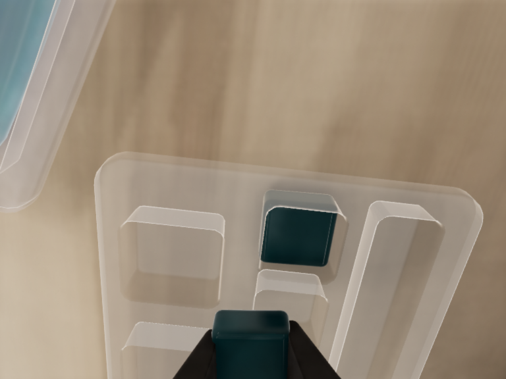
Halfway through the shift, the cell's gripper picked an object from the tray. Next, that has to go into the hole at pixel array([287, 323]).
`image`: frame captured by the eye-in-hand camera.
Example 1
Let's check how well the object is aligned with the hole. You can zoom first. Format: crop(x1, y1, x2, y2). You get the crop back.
crop(160, 149, 390, 379)
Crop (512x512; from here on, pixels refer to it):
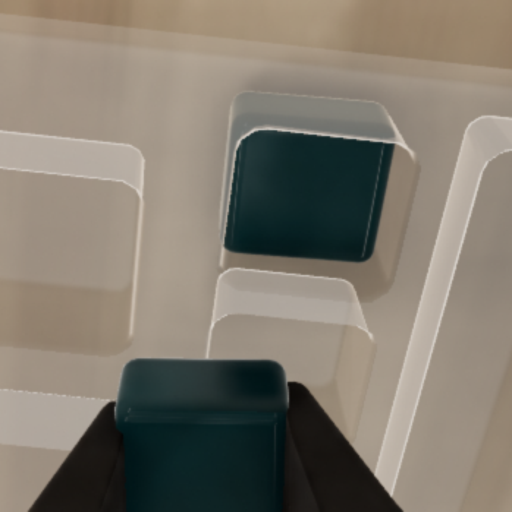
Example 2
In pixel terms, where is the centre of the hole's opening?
[283, 388]
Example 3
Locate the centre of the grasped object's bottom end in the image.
[204, 413]
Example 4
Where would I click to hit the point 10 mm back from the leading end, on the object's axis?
[202, 477]
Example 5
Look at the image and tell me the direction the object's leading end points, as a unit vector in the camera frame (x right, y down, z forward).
[0.03, -0.40, 0.92]
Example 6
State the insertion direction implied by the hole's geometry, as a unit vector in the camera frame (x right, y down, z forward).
[0.02, -0.41, 0.91]
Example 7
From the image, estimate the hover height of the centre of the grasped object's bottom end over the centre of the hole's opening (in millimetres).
7
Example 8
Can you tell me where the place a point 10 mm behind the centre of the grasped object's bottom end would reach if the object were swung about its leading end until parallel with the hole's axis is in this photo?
[202, 477]
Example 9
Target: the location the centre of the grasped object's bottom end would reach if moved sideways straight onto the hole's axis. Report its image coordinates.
[286, 428]
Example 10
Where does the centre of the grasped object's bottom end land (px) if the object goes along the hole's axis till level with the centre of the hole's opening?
[206, 374]
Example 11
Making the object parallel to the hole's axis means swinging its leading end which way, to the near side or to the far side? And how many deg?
0.7° to the near side
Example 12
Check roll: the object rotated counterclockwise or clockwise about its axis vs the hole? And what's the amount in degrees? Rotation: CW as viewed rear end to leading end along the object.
7.0° counterclockwise
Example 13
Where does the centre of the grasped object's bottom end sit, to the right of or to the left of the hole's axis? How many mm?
11 mm left
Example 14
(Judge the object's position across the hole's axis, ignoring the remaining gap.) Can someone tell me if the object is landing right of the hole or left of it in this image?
It's landing left of it.
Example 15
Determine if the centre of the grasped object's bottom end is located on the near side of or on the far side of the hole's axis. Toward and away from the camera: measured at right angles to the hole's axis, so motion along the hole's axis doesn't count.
Near side
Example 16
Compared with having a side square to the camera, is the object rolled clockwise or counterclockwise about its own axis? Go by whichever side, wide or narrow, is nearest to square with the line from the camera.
Counterclockwise
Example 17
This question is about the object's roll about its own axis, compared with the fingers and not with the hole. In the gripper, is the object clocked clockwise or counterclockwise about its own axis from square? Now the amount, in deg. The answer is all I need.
0.5° counterclockwise
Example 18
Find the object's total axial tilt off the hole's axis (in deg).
0.7
